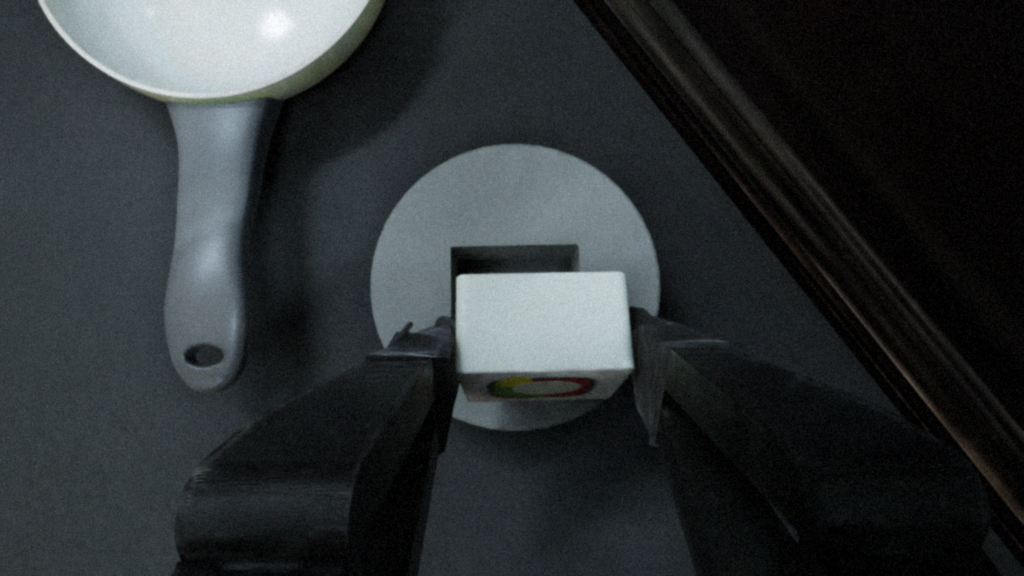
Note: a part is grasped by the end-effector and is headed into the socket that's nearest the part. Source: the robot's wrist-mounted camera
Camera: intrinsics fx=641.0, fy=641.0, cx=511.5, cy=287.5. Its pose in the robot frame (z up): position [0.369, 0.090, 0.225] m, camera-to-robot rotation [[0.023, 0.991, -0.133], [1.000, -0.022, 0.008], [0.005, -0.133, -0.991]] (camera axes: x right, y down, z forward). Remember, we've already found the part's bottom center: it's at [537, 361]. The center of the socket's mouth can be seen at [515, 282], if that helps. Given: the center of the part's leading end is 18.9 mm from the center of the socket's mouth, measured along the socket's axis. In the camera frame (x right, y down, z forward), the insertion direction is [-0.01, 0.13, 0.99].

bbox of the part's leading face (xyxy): [467, 322, 610, 402]

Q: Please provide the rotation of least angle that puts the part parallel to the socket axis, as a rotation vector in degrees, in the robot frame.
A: [0, 12, 0]

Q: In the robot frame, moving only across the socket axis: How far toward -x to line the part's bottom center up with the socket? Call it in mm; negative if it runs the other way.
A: 23.7

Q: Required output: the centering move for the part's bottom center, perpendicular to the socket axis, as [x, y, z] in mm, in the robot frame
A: [-23.7, -5.1, 0.0]

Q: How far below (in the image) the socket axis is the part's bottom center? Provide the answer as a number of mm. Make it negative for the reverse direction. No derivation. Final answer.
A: 23.6

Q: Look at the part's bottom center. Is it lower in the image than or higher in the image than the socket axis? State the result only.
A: lower

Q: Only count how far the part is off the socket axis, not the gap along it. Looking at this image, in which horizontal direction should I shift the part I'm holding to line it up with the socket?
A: To the left.

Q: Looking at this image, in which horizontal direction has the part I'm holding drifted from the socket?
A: To the right.

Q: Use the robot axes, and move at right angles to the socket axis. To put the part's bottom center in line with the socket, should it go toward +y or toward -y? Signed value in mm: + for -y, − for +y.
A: 5.1
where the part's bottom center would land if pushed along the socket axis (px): [534, 362]
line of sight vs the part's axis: 14 deg

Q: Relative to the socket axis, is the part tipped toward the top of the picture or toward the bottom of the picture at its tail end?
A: up

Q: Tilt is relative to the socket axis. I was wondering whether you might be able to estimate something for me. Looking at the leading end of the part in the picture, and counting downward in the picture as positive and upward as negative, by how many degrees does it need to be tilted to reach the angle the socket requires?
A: -12°

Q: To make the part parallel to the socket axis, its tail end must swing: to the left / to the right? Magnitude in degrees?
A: 0 deg
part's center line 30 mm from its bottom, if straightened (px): [543, 358]

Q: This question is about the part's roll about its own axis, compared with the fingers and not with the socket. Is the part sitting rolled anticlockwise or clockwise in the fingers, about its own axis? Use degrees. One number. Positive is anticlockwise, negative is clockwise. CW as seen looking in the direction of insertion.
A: 1
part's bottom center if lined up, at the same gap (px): [516, 272]
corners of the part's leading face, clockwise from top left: [467, 325], [604, 322], [610, 399], [468, 402]
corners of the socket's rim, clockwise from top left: [450, 246], [578, 244], [581, 319], [451, 322]
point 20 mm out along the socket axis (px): [516, 272]
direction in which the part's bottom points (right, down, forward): [-0.01, 0.34, 0.94]
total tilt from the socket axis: 12 deg
